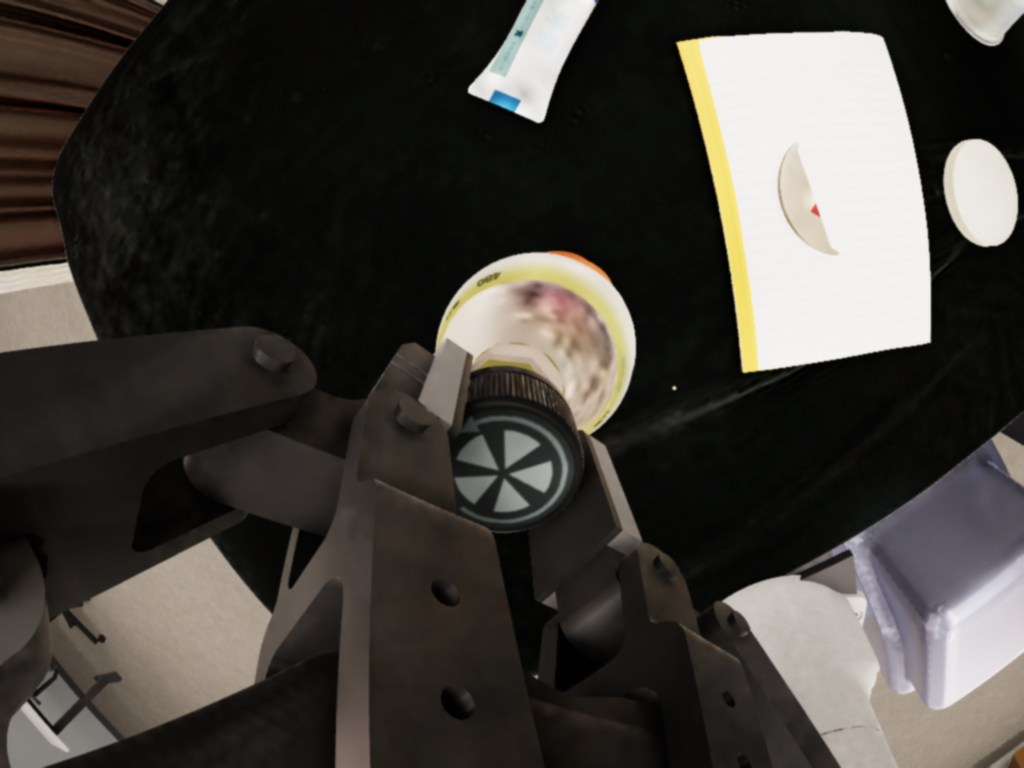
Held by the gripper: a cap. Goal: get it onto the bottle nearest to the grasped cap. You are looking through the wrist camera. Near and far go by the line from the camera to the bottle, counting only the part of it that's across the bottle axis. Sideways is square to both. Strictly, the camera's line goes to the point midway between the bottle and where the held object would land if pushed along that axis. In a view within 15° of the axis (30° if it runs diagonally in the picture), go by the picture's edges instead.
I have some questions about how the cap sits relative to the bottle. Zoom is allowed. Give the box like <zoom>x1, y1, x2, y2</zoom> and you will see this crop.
<zoom>400, 300, 620, 520</zoom>
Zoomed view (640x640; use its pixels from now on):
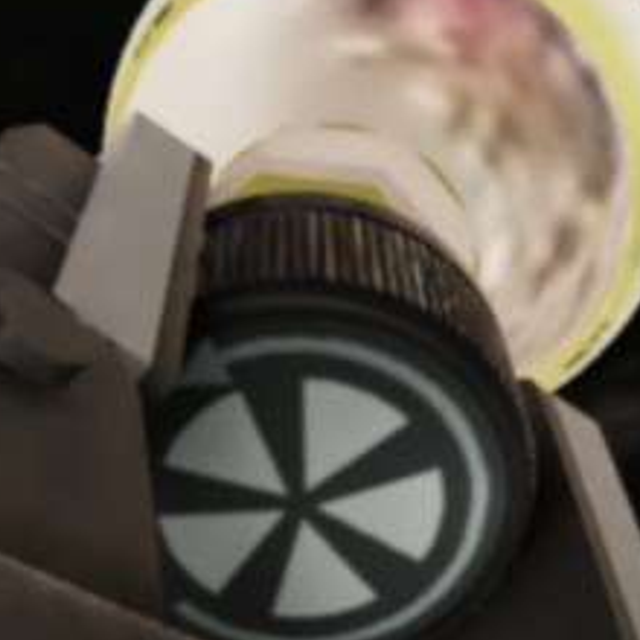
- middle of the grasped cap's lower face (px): (299, 386)
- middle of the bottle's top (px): (306, 312)
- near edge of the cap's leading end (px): (393, 209)
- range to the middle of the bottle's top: 10.8 cm
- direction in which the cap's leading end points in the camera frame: [-0.02, -0.38, 0.92]
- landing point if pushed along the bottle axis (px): (308, 368)
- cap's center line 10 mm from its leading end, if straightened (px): (273, 438)
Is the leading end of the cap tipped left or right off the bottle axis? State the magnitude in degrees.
12° left
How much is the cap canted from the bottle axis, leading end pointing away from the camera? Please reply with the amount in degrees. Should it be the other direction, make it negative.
-2
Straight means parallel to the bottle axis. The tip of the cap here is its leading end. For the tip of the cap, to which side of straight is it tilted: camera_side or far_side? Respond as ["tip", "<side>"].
["tip", "camera_side"]
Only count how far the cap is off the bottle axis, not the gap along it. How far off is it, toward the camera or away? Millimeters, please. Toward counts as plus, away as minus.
-4.1 mm
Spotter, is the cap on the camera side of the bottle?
No
